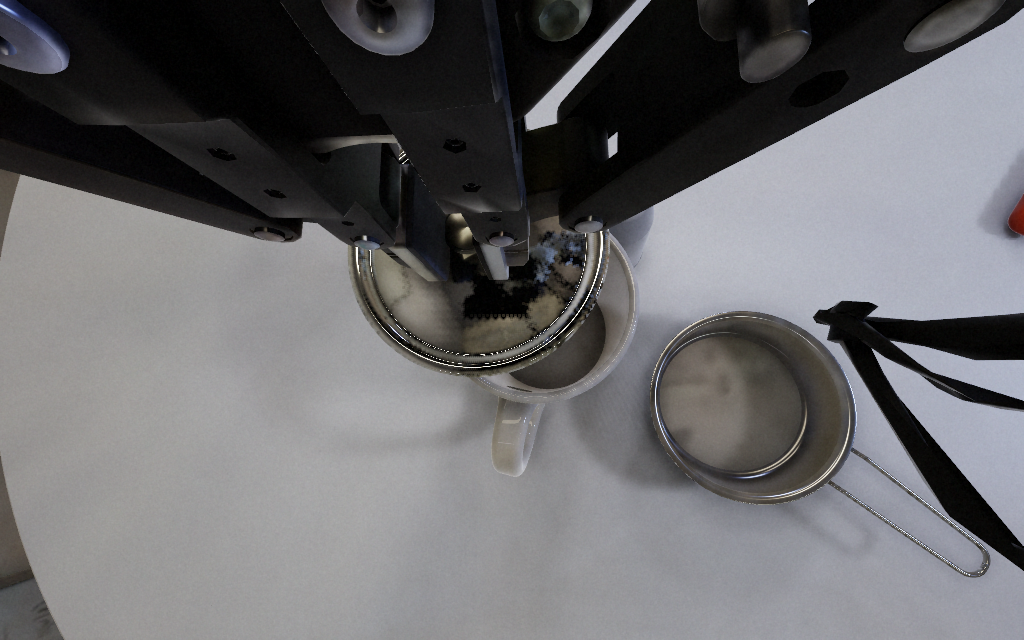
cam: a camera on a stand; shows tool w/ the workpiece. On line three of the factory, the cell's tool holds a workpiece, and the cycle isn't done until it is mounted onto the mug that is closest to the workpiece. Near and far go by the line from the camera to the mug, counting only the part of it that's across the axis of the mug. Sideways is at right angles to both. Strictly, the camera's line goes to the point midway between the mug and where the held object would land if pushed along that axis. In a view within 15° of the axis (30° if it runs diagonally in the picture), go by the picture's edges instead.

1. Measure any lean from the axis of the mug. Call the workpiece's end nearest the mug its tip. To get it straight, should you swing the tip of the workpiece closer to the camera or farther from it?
closer

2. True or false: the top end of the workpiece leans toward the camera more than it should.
True

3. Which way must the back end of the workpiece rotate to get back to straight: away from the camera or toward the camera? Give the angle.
Away from the camera, 5°

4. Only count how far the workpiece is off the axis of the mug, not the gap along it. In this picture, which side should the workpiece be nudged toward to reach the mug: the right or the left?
It should be nudged toward the right.

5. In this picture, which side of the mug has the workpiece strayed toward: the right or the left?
It has strayed toward the left.

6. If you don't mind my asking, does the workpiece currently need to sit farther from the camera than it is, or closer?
closer

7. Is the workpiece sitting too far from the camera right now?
Yes

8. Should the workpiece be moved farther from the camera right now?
No

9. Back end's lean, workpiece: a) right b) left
a
